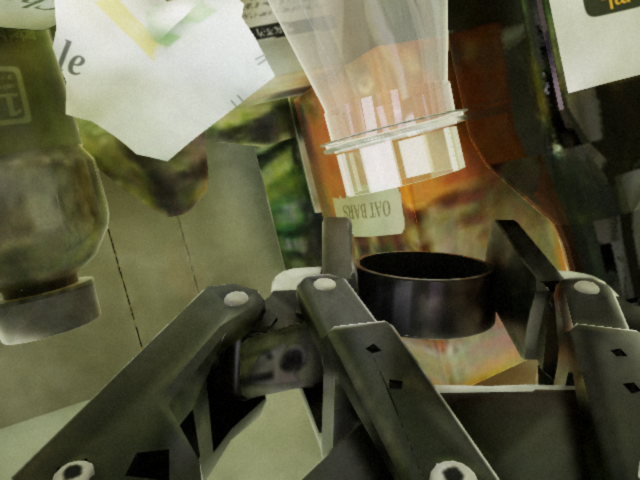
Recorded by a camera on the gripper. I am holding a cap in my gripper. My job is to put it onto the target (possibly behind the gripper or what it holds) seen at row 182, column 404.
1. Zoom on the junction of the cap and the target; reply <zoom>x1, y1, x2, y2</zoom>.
<zoom>290, 100, 560, 370</zoom>
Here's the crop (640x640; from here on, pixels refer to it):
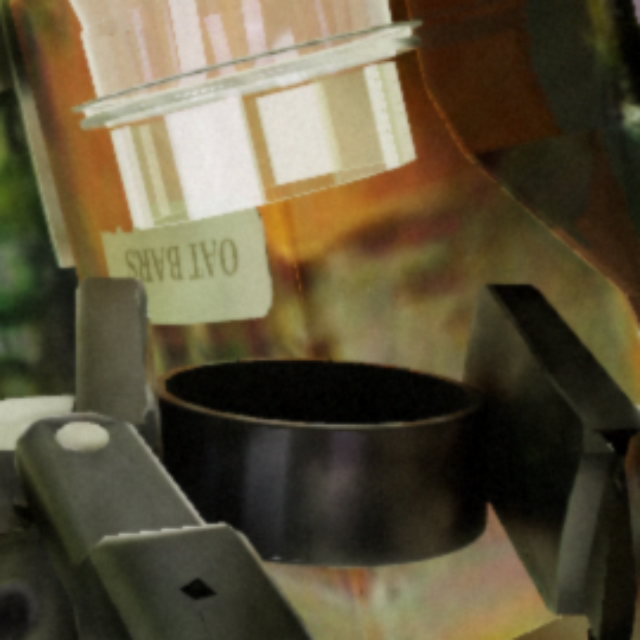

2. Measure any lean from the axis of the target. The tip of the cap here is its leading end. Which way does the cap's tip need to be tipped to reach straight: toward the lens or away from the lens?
Away from the lens, by 2°.

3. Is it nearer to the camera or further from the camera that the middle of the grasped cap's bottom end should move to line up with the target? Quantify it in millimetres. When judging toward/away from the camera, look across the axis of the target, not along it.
Unclear from this view: somewhere between 8.0 mm nearer and 14.0 mm further. A closer look or another angle would help.

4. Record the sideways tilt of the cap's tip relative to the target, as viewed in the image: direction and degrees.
Right, 14°
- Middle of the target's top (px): (271, 195)
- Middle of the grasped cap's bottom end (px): (315, 386)
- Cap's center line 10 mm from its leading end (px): (313, 470)
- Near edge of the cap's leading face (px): (323, 427)
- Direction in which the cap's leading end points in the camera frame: [0.00, -0.98, -0.18]
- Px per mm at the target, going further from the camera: 0.4
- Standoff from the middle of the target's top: 22.3 mm
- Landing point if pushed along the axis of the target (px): (273, 197)
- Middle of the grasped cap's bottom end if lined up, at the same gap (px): (313, 378)
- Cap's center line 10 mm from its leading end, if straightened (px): (334, 469)
